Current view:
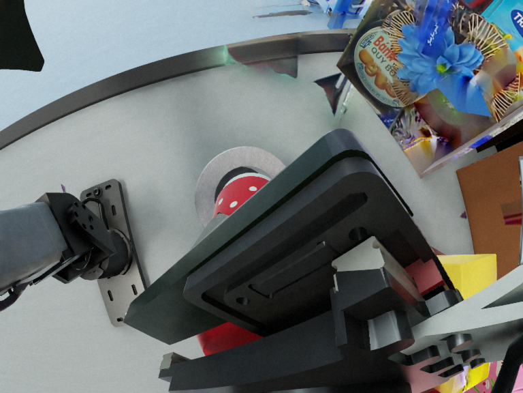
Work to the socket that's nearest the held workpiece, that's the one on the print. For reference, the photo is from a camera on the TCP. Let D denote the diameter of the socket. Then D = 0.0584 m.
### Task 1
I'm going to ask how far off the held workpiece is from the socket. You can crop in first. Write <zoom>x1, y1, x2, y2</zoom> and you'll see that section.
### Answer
<zoom>160, 150, 290, 280</zoom>
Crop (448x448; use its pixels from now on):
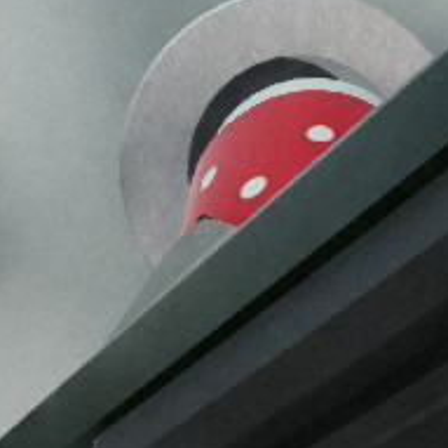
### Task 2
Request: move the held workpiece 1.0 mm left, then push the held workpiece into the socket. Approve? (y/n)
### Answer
No. Tilt the held workpiece's back end 9 degrees right and 25 degrees up in the image, pivoting on its leading end. Then make that move, and push it straight in.
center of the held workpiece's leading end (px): (313, 174)
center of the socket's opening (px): (300, 168)
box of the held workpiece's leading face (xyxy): [208, 78, 418, 258]
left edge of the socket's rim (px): (187, 171)
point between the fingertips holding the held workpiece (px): (349, 315)
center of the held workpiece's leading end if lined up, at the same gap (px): (309, 174)
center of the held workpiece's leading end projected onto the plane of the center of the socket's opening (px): (304, 168)
